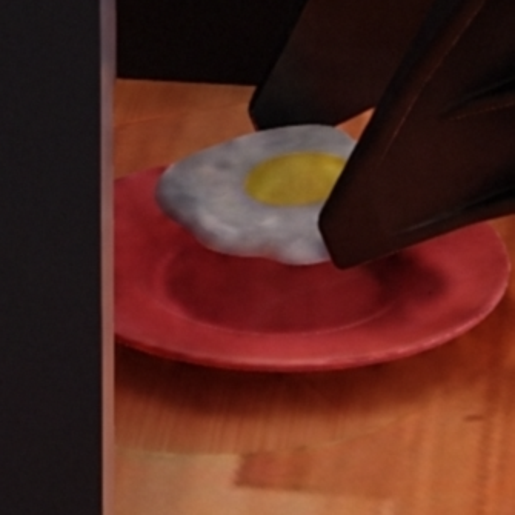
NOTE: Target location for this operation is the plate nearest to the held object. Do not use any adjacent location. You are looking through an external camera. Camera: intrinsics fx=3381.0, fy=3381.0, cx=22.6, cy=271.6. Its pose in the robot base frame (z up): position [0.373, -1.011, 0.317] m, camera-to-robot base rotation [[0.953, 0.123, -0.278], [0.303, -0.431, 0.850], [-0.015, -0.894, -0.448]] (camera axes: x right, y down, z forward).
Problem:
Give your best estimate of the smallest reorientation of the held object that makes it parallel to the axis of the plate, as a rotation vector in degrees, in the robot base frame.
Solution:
[-2, 4, 0]

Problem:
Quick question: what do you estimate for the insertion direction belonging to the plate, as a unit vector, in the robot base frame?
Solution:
[0.00, 0.00, -1.00]

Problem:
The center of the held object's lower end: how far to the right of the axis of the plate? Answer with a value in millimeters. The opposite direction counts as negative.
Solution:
5

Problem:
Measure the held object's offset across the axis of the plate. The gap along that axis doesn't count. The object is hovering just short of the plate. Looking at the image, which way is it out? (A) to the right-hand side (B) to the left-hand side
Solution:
A

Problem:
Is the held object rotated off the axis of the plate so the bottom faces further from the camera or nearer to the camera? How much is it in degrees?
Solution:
further, 1°

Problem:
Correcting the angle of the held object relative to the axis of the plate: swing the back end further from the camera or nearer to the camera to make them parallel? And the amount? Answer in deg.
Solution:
further, 1°

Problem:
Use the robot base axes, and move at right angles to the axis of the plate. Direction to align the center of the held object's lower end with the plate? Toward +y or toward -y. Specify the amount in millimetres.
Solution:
-y, 1 mm

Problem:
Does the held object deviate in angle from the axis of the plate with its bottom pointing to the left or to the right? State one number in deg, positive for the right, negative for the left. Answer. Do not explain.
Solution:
4

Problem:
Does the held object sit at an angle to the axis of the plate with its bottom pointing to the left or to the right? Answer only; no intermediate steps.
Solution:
right

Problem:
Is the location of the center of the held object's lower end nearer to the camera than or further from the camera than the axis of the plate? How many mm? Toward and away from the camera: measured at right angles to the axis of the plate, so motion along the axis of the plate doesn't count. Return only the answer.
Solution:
nearer, 1 mm

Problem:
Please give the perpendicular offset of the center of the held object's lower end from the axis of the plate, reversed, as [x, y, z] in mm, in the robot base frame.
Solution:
[-5.4, -0.5, 0.0]

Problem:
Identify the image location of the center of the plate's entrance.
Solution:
(273, 251)

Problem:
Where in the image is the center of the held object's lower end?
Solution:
(301, 207)

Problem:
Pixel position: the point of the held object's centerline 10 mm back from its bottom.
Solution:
(298, 162)

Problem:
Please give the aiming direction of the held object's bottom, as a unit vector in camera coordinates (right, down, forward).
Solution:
[0.09, 0.89, 0.45]

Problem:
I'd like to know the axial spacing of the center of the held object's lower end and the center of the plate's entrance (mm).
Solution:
10 mm

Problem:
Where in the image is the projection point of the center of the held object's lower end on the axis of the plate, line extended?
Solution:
(274, 205)

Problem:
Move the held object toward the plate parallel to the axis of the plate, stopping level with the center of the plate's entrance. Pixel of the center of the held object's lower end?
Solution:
(300, 253)

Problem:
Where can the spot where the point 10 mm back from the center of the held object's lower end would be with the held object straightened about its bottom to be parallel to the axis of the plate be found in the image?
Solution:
(302, 162)

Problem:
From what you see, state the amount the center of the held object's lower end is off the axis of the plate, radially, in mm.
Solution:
5 mm
